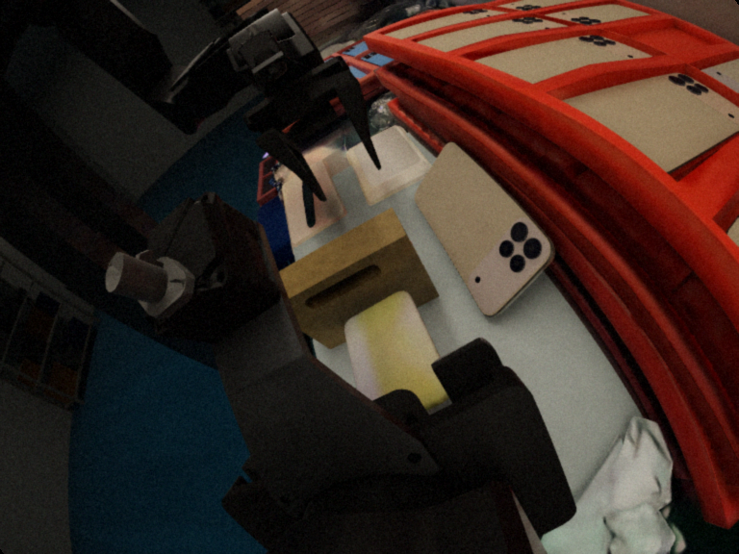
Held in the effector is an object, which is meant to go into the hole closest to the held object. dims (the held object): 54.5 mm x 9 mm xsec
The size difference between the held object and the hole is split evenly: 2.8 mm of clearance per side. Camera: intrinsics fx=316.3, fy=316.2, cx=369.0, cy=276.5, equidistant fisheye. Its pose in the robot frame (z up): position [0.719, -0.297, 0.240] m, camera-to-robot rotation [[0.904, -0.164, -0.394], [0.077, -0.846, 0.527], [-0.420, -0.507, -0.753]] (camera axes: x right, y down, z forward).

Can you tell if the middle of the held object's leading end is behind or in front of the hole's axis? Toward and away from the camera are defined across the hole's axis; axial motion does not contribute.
behind
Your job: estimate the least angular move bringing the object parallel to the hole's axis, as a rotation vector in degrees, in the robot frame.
[11, 4, -3]
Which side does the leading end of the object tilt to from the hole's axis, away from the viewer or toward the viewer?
away
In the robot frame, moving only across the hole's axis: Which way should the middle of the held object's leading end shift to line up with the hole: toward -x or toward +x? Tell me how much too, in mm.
12 mm -x
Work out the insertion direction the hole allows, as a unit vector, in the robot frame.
[-0.36, 0.93, 0.00]
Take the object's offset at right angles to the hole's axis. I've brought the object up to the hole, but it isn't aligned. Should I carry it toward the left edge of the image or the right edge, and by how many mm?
The left edge, 19 mm
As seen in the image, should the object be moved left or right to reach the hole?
Left
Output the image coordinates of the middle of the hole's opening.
(342, 287)
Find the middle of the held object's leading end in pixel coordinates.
(375, 307)
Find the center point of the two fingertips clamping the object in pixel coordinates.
(402, 389)
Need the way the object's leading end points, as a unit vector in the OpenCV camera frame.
[-0.21, -0.58, 0.79]
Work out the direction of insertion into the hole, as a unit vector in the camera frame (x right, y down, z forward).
[-0.25, -0.73, 0.63]
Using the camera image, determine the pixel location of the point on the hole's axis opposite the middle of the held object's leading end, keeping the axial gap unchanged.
(345, 301)
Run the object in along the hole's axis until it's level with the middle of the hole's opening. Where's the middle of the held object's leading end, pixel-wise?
(370, 294)
